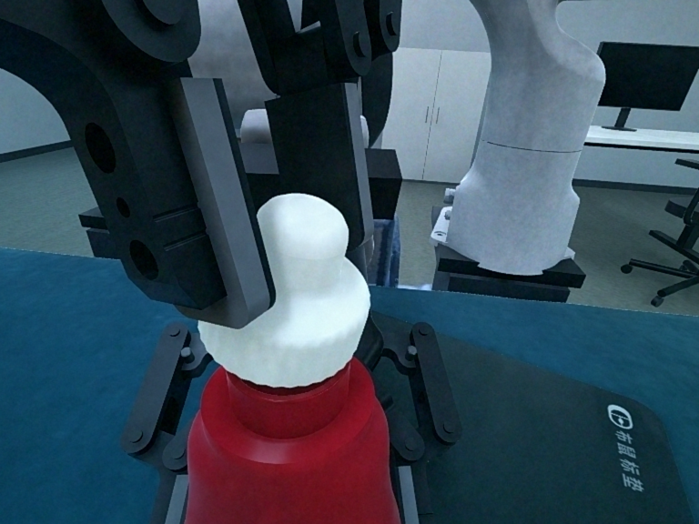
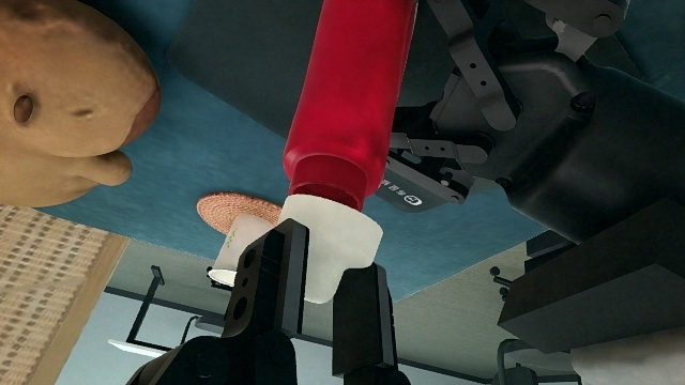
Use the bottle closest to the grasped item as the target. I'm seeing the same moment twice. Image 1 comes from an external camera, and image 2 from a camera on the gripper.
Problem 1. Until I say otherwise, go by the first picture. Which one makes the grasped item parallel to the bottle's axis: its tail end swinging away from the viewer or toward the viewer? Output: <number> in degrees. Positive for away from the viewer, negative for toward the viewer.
9

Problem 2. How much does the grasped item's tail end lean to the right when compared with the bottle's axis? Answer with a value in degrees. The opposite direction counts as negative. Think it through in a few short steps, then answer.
Leading end at (283, 319)
30 mm back along its center line: (305, 214)
If it were straight, that would be at (278, 203)
The difference has a component of 26.6 px to the right
At about 4.97 px/mm, that's 26.6 / 4.97 = 5.4 mm
Its tail end leans asin(5.4 / 30) = 10° that way, so its leading end points to the left
Answer: 10

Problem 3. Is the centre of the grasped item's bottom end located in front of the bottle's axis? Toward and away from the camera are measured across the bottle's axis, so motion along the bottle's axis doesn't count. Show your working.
The first picture: leading end at (283, 319), bottle at (289, 351)
The second picture: leading end at (334, 216), bottle at (325, 202)
Let g be the gap along the axis, d the offset away from the first picture's camera, and s the offset to the right in the first picture
s ≈ -1.4 mm
In the first picture it looks 7.8 mm out along the axis: 0.74 g + 0.67 d + 0.01 s = 7.8
In the second picture it looks 4.6 mm across the axis (right is positive): 0.99 d + 0.11 s = 4.6
Solving: g = 6.2 mm, d = 4.8 mm
Answer: no

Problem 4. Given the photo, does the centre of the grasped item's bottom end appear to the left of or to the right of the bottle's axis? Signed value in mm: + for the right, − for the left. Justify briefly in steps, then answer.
Leading end at (283, 319), bottle at (289, 351)
Gap along the axis ≈ 6.2 mm
Pushed straight on, it lands at (283, 339)
Its miss has a component of 5.6 px to the left
Scale that way ≈ 4.08 px/mm
Offset = 5.6 / 4.08 = 1.4 mm
Answer: -1.4
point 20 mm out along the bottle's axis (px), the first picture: (287, 281)
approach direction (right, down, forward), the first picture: [-0.05, 0.88, 0.47]
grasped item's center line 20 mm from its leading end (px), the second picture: (315, 266)
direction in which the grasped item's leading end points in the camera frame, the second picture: [0.33, -0.89, 0.32]
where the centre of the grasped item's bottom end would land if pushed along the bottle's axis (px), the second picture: (337, 202)
